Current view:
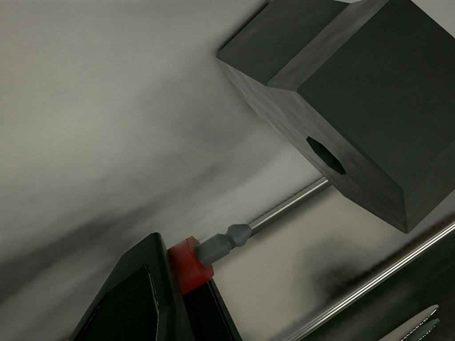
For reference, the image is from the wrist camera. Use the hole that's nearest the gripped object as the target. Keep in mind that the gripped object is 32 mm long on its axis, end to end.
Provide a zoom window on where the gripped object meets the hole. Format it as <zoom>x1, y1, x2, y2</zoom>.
<zoom>150, 90, 390, 330</zoom>
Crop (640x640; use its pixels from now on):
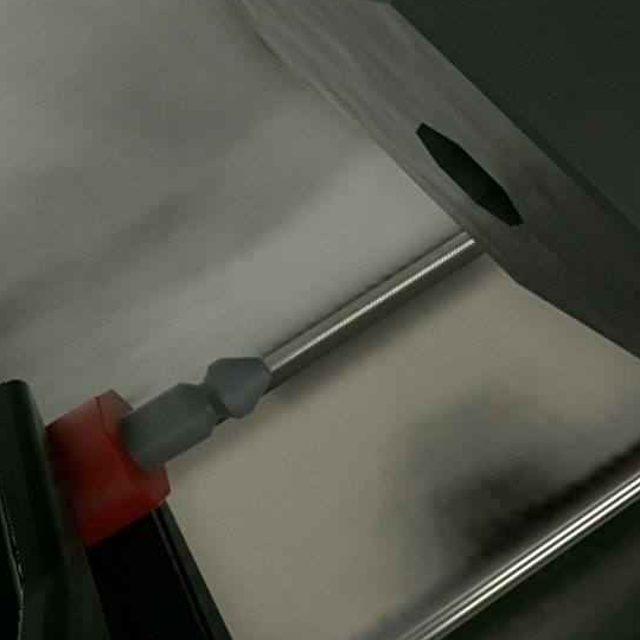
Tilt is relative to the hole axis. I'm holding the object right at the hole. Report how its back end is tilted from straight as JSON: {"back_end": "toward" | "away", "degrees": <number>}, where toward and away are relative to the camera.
{"back_end": "away", "degrees": 6.3}
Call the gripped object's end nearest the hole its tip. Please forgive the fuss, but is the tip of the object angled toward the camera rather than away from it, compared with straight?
Yes
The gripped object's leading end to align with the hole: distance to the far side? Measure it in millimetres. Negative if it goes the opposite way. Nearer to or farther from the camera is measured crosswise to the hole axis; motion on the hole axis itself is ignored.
-4
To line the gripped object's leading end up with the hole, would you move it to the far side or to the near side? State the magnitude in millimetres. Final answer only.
4 mm to the near side
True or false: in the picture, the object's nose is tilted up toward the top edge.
False
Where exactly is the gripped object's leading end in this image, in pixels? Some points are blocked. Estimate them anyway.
(267, 366)
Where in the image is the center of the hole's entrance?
(468, 175)
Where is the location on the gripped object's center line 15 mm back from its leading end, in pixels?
(136, 443)
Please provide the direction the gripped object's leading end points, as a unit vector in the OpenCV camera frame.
[0.84, -0.53, -0.14]
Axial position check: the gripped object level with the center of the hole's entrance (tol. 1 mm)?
no
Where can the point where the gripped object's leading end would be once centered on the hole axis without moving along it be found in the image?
(266, 369)
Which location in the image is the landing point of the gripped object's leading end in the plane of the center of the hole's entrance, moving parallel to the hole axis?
(460, 180)
